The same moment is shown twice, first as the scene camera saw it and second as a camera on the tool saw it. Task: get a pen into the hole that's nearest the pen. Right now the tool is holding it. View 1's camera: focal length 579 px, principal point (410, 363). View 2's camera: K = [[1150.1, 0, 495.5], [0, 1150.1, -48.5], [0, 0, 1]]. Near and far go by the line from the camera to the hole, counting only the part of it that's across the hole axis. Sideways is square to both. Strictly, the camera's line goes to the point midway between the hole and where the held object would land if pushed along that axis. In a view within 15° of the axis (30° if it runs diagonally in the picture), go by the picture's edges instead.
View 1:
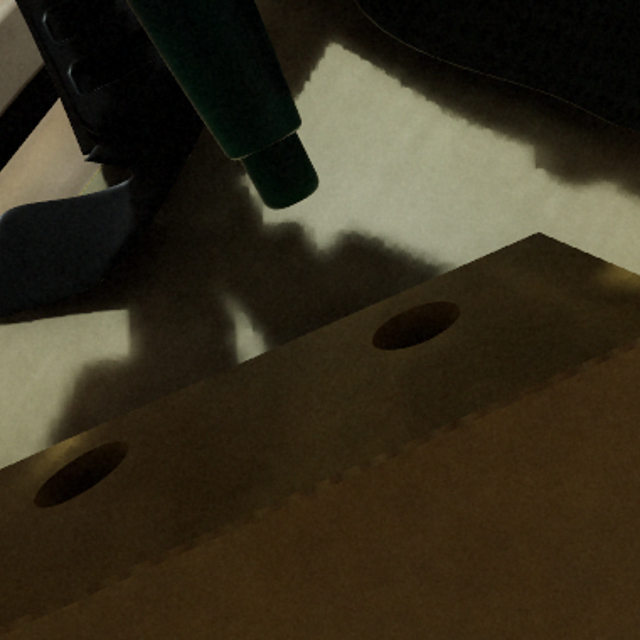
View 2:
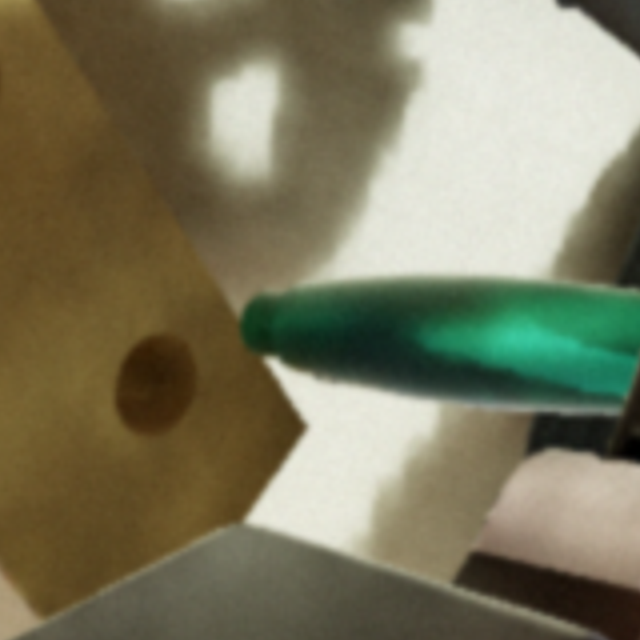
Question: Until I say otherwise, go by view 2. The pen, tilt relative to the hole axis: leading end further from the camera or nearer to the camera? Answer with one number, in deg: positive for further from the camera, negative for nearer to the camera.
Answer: 3
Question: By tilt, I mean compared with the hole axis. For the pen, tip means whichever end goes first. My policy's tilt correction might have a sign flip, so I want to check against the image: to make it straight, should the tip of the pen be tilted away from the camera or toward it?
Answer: The tip should be tilted toward the camera.
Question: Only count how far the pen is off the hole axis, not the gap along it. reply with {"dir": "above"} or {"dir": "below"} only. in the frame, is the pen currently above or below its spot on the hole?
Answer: {"dir": "above"}
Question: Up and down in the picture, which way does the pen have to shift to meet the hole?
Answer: Down
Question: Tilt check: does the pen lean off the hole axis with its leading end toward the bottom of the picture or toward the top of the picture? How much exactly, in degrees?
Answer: 0°
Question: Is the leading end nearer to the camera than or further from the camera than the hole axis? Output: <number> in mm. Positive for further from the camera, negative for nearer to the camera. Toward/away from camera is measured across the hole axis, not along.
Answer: -3.3
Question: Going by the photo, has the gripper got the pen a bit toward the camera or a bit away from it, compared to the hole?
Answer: A bit toward the camera, 3.3 mm.
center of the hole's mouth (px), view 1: (415, 324)
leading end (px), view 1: (296, 200)
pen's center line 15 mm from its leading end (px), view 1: (236, 85)
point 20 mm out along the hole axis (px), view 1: (360, 189)
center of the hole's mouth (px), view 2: (157, 384)
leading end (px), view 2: (260, 323)
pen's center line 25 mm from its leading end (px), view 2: (405, 333)
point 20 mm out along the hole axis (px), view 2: (259, 399)
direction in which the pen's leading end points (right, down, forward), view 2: [-0.77, 0.15, 0.62]
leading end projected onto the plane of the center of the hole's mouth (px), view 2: (151, 313)
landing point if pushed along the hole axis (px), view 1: (358, 336)
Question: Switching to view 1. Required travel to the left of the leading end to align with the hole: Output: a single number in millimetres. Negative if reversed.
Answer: -8.2
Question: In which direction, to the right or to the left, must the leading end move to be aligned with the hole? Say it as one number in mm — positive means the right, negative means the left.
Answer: 8.2
